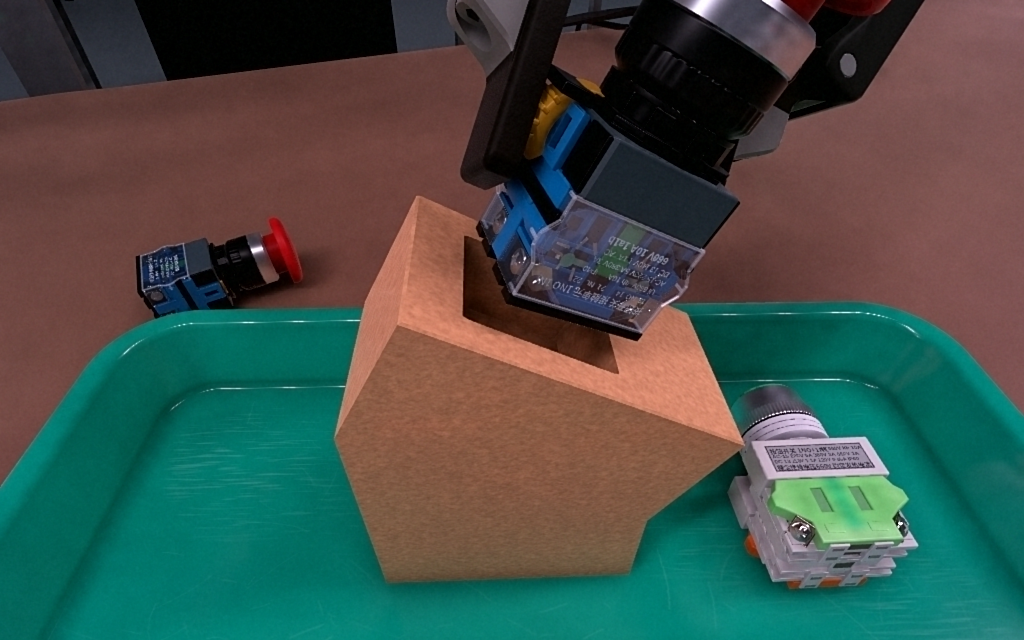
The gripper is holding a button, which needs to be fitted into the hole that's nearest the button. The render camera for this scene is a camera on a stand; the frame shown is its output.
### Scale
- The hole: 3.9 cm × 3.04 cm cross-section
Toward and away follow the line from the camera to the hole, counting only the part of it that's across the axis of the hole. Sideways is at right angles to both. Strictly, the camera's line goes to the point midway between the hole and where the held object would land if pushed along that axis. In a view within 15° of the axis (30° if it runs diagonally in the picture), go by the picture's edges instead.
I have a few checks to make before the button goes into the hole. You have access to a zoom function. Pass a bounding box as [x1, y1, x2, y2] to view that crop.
[380, 0, 980, 600]
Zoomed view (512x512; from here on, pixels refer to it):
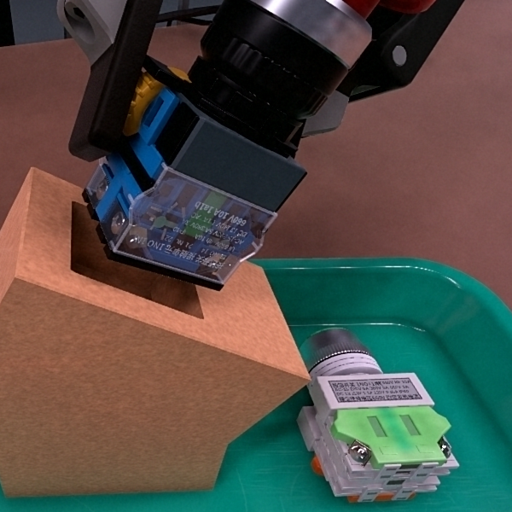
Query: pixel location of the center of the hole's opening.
[136, 258]
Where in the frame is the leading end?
[148, 242]
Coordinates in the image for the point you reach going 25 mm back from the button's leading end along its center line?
[202, 162]
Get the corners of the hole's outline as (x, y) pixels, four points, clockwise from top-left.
[71, 199], [185, 248], [204, 320], [70, 271]
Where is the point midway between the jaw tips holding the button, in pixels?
[169, 192]
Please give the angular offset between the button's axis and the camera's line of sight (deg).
67.1
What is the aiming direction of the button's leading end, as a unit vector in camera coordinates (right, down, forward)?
[-0.47, 0.74, 0.47]
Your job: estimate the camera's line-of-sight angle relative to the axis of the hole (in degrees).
59.0
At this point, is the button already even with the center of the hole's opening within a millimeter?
No
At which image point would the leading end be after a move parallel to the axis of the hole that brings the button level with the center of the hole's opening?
[137, 258]
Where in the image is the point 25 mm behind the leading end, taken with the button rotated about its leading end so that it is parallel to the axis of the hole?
[204, 167]
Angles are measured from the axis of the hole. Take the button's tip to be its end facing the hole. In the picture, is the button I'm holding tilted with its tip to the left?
No
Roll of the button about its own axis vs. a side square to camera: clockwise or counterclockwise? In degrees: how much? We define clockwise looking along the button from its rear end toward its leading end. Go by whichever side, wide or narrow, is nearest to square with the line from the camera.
35.2 degrees counterclockwise
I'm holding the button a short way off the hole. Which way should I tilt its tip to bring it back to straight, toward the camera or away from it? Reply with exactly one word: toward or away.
away
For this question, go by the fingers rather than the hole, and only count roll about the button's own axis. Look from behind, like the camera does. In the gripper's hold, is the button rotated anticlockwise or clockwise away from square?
It's rotated anticlockwise by 8.2 degrees.
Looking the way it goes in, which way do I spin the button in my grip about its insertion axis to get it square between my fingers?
Clockwise
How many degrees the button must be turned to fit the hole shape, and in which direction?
9.6° clockwise
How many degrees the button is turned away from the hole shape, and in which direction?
9.6° counterclockwise
